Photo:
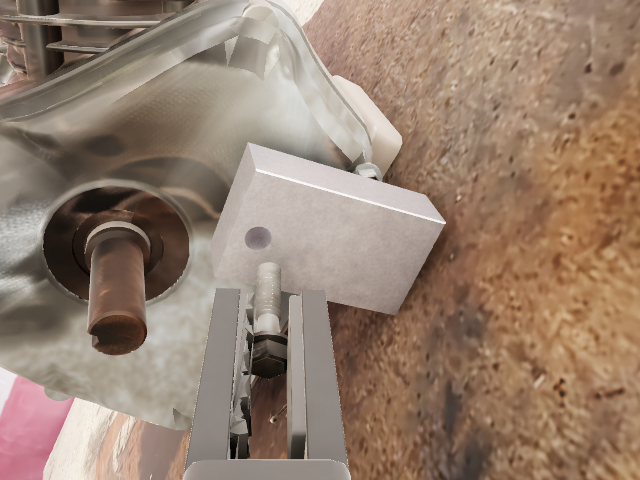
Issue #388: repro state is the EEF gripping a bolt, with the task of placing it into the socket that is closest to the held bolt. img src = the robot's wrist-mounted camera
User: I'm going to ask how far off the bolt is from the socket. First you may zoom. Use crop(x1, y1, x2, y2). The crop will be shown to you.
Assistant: crop(180, 190, 370, 380)
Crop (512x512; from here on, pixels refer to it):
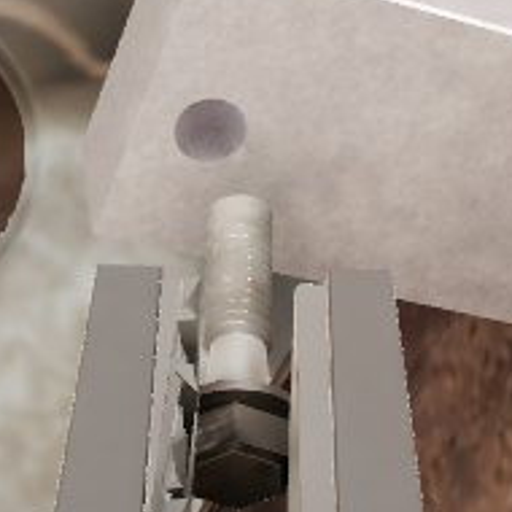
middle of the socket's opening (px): (210, 130)
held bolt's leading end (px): (240, 217)
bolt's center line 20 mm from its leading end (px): (237, 350)
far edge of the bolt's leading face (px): (246, 238)
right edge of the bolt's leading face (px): (272, 213)
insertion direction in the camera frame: [-0.21, -0.51, 0.83]
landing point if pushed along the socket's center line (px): (217, 128)
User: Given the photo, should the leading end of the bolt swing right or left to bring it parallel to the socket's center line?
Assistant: left
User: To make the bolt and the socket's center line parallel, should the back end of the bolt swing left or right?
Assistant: right
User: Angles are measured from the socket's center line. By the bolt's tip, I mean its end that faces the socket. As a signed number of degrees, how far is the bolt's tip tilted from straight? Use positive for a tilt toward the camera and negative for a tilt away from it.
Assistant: +12°
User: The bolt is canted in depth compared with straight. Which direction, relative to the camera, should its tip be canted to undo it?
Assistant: Away from the camera
